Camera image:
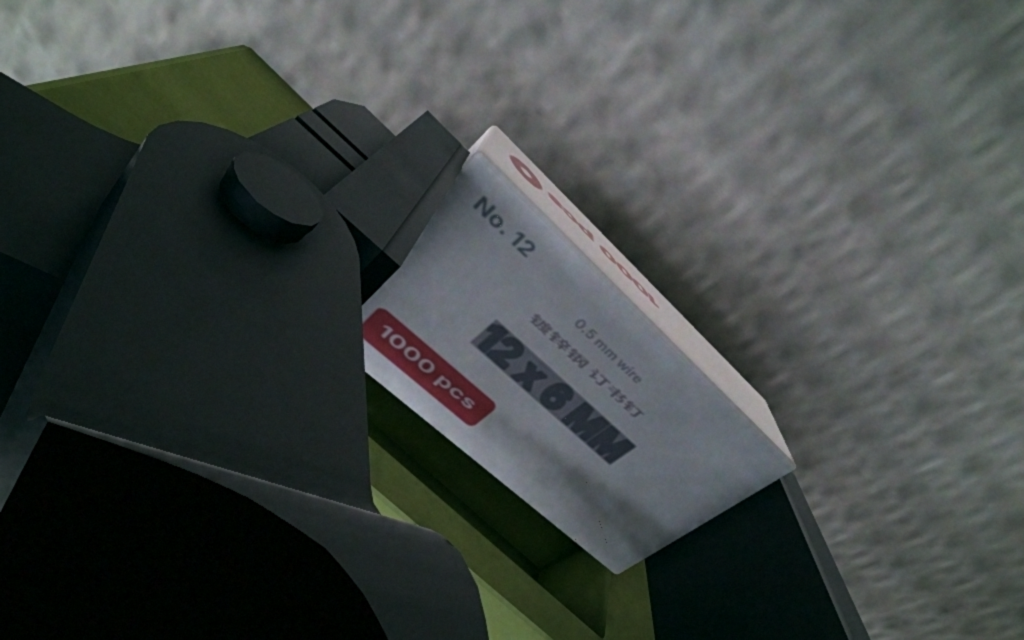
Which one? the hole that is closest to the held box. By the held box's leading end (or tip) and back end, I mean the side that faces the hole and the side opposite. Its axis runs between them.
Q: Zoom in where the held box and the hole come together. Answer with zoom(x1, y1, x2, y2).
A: zoom(170, 10, 800, 640)
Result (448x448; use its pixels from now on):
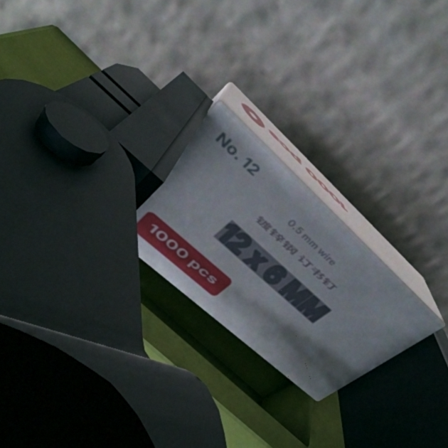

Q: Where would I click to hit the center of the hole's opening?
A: (212, 315)

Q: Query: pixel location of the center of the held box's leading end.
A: (222, 297)

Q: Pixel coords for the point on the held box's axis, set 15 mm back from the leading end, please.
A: (277, 254)

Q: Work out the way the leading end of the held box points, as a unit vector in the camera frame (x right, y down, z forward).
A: [-0.70, 0.61, 0.38]

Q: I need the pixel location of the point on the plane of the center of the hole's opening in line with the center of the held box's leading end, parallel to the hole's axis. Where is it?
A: (209, 306)

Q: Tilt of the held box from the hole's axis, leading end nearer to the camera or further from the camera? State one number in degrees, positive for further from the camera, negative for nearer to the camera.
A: -6.4

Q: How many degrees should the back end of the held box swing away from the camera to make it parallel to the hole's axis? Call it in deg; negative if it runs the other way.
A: -6.4

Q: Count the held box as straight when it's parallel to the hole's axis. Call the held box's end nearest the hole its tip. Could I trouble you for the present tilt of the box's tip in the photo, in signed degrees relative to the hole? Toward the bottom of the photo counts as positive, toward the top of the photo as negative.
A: +2.7°

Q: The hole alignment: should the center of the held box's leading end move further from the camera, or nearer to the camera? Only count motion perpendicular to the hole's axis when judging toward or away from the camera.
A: nearer

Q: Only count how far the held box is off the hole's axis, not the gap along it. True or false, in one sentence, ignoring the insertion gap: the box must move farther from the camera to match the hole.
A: False, it must not move farther from the camera.

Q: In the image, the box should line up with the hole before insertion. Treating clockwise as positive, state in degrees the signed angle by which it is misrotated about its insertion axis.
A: -4.5°

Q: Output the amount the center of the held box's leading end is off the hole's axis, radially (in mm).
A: 1.9
